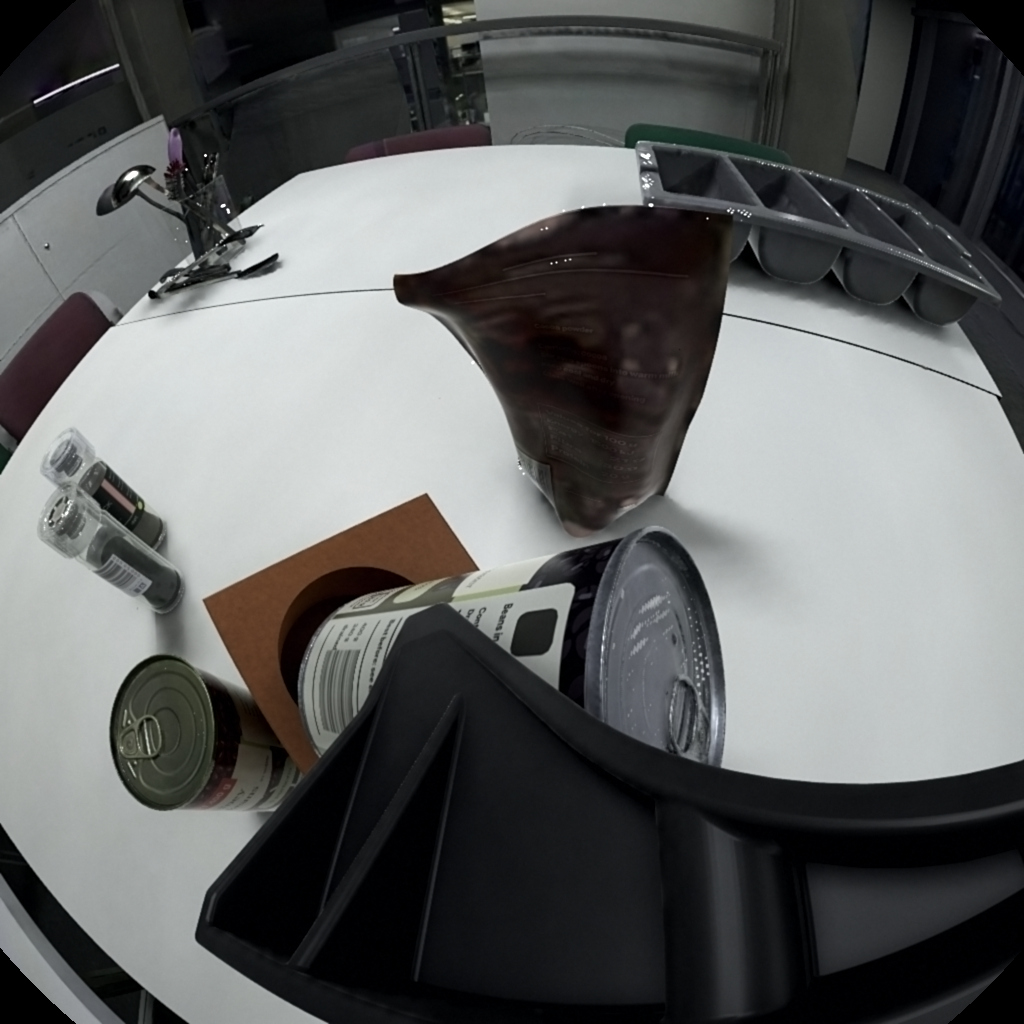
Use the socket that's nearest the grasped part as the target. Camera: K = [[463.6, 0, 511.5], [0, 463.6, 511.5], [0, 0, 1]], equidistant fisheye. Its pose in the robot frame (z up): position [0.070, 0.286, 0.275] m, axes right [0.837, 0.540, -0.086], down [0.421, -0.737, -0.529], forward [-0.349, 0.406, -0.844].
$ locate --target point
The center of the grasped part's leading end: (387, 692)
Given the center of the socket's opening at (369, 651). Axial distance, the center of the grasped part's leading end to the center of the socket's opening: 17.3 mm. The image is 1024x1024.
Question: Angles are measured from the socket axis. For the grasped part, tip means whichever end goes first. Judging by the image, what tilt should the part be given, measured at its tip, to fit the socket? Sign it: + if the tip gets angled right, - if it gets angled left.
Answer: 25°
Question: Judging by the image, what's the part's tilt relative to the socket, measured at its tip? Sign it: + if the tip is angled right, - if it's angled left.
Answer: -25°
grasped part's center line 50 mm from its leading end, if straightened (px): (423, 670)
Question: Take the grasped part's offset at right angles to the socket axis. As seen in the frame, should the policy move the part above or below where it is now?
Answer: Above
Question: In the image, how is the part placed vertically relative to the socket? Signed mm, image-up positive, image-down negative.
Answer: -18.3 mm
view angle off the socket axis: 15 degrees
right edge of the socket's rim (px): (456, 664)
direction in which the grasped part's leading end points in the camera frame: [-0.77, 0.24, 0.59]
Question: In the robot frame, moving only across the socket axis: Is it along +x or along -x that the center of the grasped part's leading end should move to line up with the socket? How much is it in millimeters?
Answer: -x, 14.1 mm
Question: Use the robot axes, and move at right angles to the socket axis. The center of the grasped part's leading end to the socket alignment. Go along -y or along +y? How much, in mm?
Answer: +y, 12.6 mm
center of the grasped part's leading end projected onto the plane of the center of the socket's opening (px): (379, 697)
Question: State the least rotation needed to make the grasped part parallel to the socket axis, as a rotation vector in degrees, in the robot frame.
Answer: [9, -24, 3]
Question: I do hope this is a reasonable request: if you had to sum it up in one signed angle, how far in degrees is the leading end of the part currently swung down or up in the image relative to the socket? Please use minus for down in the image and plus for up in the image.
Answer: +6°
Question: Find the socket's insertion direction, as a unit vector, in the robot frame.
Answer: [-0.43, -0.26, -0.86]
